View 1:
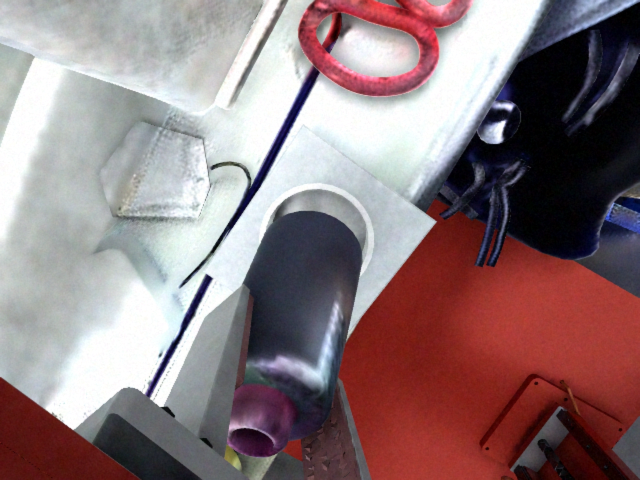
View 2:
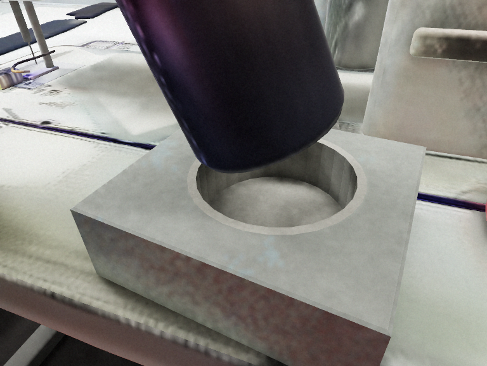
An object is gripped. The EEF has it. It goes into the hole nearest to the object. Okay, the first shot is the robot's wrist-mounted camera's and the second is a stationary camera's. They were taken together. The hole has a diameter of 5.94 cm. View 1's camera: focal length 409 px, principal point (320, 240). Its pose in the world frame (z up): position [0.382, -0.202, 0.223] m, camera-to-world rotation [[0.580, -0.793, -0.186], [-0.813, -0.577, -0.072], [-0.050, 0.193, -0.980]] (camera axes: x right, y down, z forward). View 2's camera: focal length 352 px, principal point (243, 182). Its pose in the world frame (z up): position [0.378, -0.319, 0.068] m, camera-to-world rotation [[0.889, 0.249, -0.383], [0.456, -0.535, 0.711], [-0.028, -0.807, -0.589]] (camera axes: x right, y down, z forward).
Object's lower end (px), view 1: (312, 251)
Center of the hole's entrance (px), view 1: (316, 241)
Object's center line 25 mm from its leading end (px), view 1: (303, 280)
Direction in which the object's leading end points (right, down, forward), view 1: [0.16, -0.53, 0.83]
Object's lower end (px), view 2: (269, 128)
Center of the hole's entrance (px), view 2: (275, 172)
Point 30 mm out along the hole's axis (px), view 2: (277, 96)
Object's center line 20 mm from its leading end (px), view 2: (246, 75)
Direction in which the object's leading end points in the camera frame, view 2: [0.40, 0.77, 0.49]
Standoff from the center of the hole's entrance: 17.9 mm
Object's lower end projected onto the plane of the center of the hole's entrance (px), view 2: (268, 171)
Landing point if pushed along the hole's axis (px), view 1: (314, 244)
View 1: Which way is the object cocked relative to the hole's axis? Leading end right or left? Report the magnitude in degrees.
6.4 deg right
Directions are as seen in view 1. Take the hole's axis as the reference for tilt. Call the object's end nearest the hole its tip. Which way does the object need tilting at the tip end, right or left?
Left
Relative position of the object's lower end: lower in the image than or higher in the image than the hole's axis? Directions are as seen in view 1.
Lower
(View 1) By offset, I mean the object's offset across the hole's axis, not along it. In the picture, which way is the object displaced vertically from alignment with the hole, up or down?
Down
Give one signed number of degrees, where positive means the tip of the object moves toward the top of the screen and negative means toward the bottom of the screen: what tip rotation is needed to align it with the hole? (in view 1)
-21.3
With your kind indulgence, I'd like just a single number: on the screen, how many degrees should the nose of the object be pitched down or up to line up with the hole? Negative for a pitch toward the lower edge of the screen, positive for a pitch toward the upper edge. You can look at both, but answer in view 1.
-21.3°
